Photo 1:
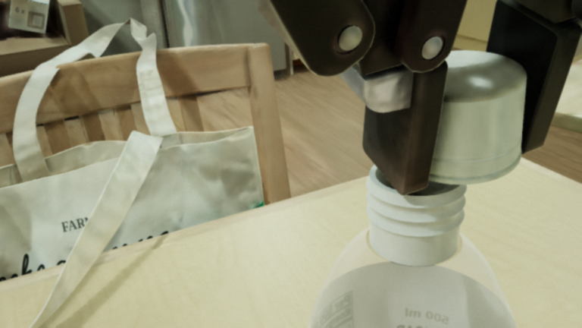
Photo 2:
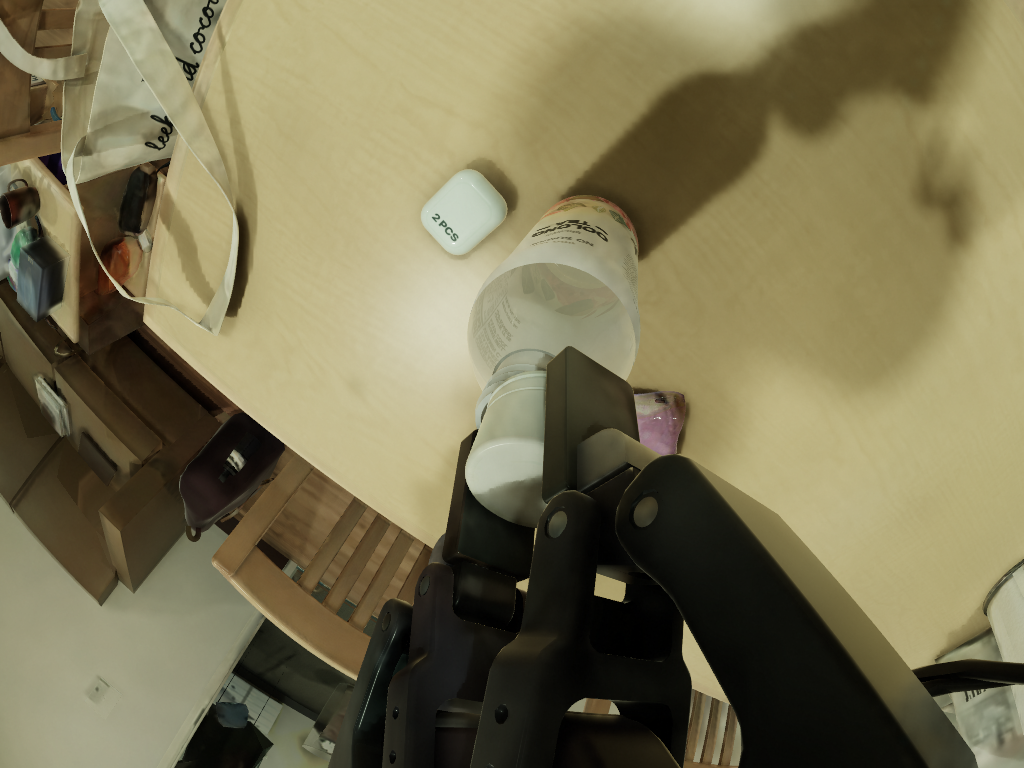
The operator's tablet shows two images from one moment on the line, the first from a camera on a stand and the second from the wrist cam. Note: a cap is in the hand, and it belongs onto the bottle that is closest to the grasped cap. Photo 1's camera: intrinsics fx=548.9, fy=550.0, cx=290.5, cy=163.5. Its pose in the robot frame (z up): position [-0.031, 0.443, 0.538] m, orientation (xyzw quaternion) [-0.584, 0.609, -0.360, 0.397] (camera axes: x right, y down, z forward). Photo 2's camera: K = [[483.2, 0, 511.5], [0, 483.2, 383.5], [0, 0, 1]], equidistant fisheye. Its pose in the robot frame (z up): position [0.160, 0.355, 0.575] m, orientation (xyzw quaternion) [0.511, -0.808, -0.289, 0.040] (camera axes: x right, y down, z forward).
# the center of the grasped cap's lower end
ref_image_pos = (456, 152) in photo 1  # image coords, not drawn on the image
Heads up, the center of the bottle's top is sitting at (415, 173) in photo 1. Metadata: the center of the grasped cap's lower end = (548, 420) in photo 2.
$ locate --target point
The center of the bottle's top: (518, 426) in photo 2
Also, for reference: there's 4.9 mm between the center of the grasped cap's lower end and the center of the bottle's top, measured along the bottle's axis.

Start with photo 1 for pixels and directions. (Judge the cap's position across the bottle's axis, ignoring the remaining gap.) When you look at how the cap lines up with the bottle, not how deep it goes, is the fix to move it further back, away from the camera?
No
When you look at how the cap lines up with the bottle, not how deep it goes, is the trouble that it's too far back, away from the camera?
Yes
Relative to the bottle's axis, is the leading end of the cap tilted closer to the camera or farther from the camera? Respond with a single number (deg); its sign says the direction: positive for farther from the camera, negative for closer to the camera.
6.3
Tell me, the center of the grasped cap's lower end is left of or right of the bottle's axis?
Right
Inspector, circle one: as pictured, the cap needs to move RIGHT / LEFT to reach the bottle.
Left
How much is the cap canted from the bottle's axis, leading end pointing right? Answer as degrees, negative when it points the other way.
1.6
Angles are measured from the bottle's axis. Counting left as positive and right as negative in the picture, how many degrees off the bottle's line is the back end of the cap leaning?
1.6°
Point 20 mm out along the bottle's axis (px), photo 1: (418, 103)
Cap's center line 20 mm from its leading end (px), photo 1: (459, 83)
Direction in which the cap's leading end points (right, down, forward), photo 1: [0.12, 0.85, 0.51]
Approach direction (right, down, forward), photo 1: [0.06, 0.90, 0.42]
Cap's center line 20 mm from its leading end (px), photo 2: (533, 478)
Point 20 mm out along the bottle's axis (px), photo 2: (500, 474)
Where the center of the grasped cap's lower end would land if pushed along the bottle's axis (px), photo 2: (551, 410)
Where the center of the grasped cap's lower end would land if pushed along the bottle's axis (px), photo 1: (455, 168)
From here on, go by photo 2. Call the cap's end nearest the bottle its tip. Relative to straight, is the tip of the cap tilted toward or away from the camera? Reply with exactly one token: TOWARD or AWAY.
TOWARD
